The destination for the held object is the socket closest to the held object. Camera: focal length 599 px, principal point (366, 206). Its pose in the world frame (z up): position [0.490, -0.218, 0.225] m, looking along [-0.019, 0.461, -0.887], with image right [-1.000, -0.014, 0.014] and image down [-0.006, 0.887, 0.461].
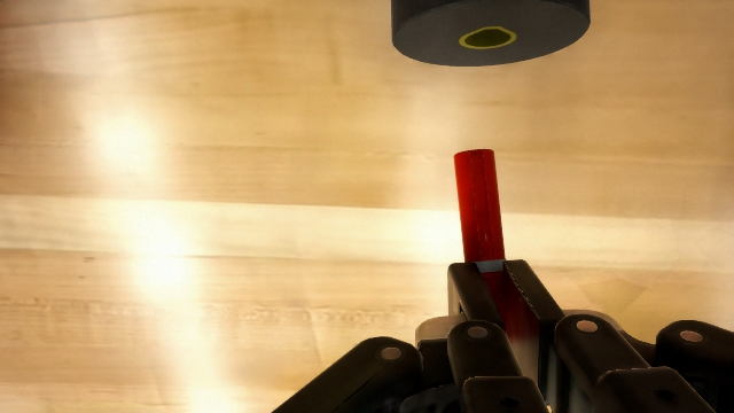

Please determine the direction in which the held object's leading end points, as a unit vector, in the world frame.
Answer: [0.09, -0.84, -0.54]
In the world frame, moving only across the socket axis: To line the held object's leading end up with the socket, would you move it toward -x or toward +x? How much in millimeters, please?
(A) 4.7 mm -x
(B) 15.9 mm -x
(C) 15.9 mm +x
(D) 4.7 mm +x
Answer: A
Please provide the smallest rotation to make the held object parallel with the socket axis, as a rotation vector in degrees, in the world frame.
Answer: [-2, 2, -3]
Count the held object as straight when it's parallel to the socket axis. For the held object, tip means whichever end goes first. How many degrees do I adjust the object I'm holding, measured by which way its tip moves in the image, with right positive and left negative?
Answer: 4°
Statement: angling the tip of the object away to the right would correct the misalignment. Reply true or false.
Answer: true
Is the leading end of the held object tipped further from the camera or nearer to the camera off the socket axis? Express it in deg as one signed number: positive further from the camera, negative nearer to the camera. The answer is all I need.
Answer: 1
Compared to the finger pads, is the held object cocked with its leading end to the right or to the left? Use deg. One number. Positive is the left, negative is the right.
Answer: 2
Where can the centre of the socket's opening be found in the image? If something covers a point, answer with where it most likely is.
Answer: (487, 38)
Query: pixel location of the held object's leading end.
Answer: (473, 152)
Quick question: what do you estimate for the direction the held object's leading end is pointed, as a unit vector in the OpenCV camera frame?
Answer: [-0.09, -0.99, 0.09]
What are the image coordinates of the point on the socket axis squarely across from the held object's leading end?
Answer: (491, 151)
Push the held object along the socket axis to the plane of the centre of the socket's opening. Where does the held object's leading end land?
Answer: (470, 40)
